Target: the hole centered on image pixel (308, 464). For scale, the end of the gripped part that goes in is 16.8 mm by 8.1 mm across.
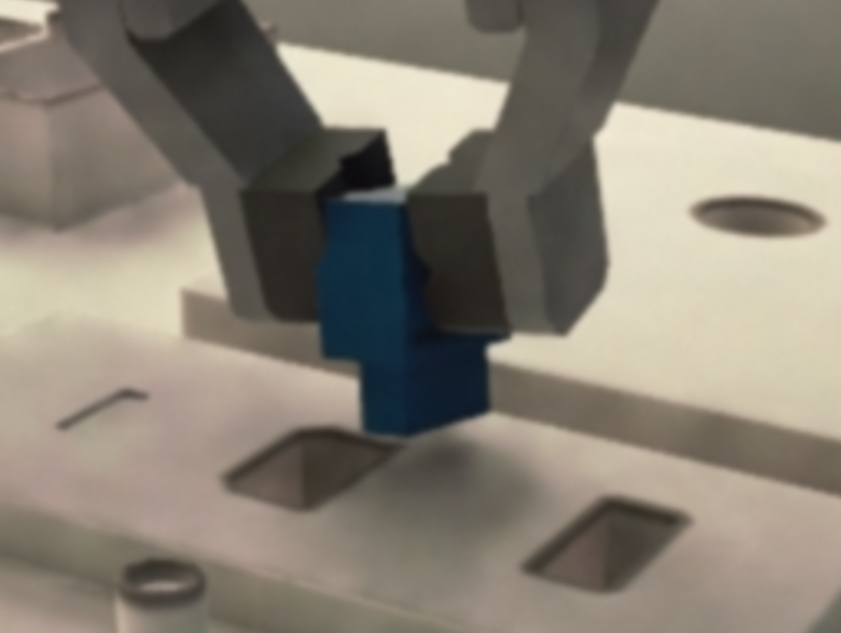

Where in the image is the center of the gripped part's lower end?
(421, 422)
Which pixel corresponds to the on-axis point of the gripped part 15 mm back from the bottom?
(416, 290)
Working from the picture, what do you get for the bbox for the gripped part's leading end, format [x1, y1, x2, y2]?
[361, 408, 490, 438]
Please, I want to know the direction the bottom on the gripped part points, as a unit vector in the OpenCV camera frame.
[0.03, 0.95, 0.30]
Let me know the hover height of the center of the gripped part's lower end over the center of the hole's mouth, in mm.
3.6 mm
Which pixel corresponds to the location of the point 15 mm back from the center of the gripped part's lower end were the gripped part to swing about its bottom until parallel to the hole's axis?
(425, 297)
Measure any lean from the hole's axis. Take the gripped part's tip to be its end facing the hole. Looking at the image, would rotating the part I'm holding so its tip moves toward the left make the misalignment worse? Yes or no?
No
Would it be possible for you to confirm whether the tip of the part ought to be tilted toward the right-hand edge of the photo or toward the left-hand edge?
It ought to be tilted toward the left-hand edge.
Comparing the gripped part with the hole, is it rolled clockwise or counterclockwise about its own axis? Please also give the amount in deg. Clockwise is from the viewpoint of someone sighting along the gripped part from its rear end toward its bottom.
Clockwise, 7°
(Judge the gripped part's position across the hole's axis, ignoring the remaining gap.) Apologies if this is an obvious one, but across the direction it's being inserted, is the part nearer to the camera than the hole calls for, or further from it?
further
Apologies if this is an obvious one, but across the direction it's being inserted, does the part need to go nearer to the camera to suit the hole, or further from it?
nearer
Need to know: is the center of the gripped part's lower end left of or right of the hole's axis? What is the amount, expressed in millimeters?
Right, 12.7 mm
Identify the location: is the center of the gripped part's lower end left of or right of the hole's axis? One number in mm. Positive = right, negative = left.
12.7
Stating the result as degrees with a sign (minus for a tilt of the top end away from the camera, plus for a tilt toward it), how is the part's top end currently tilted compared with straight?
-12°
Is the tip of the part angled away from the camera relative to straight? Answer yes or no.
no
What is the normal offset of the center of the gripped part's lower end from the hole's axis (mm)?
13.4 mm
